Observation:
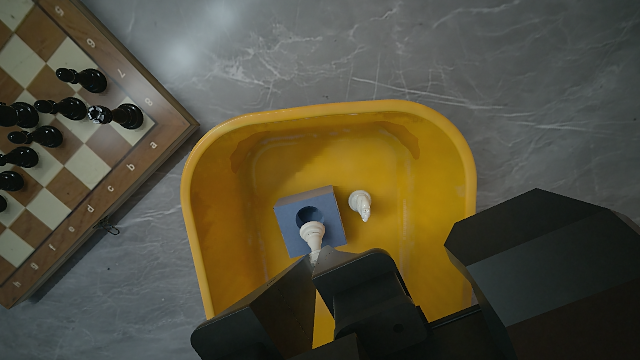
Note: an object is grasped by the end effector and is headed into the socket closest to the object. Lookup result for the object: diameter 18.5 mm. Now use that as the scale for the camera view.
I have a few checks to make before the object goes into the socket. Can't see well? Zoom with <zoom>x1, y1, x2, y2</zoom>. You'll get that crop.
<zoom>260, 190, 360, 290</zoom>
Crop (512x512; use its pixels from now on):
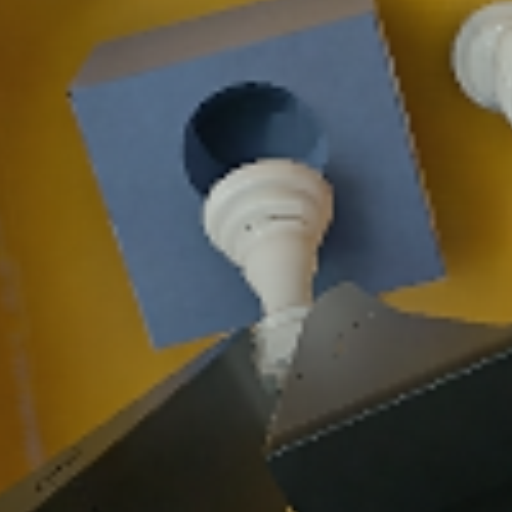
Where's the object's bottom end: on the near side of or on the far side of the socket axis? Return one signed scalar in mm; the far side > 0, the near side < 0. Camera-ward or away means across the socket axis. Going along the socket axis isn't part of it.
5.5
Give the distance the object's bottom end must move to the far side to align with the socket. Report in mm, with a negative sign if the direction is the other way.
-5.5
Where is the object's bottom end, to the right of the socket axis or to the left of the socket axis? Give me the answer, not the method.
Right
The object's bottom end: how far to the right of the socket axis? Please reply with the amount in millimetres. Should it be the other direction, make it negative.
2.5
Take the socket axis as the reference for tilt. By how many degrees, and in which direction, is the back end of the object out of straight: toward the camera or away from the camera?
24°, away from the camera
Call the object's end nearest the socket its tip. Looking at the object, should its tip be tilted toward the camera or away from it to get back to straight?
away
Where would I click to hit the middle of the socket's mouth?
[254, 151]
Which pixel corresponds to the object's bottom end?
[266, 201]
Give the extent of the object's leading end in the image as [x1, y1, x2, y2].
[202, 156, 329, 244]
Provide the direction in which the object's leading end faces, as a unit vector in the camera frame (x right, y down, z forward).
[-0.19, -0.60, 0.78]
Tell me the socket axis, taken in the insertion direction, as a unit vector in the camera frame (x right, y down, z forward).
[0.00, -0.22, 0.98]
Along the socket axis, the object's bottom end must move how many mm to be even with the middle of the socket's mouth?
4.8 mm
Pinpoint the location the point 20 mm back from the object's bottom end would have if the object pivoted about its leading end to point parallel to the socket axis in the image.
[260, 268]
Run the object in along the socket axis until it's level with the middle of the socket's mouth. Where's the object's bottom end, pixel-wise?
[267, 187]
